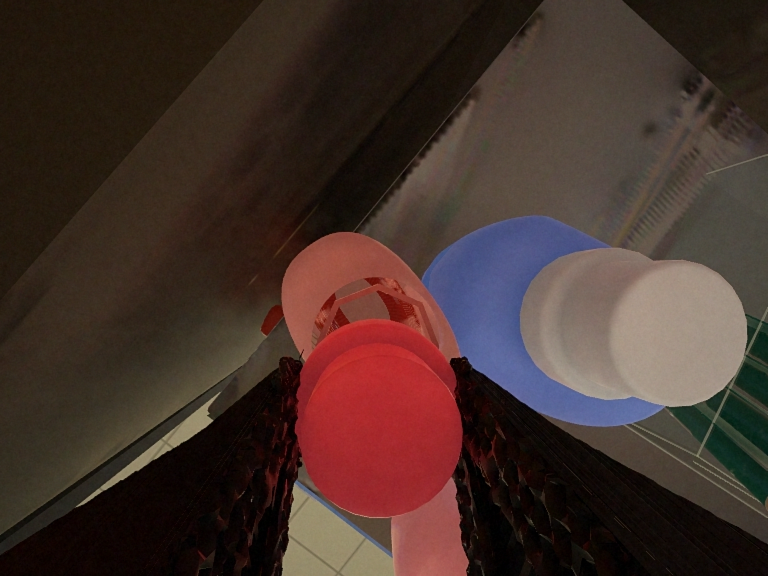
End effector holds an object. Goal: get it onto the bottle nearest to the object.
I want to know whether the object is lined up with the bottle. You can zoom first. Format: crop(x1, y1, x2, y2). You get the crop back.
crop(140, 186, 530, 576)
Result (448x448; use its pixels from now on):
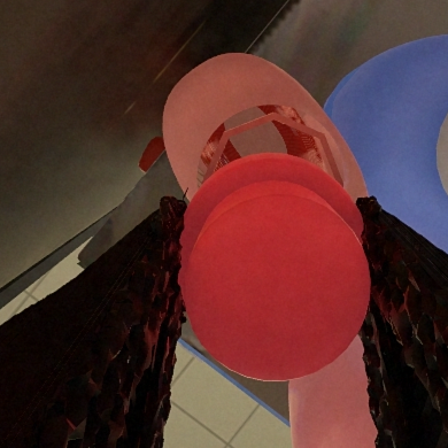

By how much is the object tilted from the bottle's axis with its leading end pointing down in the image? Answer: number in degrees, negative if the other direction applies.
0.8

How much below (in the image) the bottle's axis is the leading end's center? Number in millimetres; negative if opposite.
11.1

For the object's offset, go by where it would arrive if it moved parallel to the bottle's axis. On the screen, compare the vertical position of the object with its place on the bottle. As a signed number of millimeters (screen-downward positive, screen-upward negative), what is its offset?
+11.1 mm

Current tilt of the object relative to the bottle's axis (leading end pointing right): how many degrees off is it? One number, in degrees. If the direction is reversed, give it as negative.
0.4
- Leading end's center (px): [270, 241]
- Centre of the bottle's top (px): [273, 183]
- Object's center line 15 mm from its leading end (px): [274, 264]
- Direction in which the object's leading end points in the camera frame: [-0.07, 0.01, 1.00]
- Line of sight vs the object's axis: 14.9°

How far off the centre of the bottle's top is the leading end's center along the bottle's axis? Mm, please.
Hard to tell when looking along the axis: about 0 to 11 mm. A look from the side would help.
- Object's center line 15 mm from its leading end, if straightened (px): [275, 265]
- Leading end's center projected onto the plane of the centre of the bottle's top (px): [269, 234]
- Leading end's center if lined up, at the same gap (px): [274, 187]
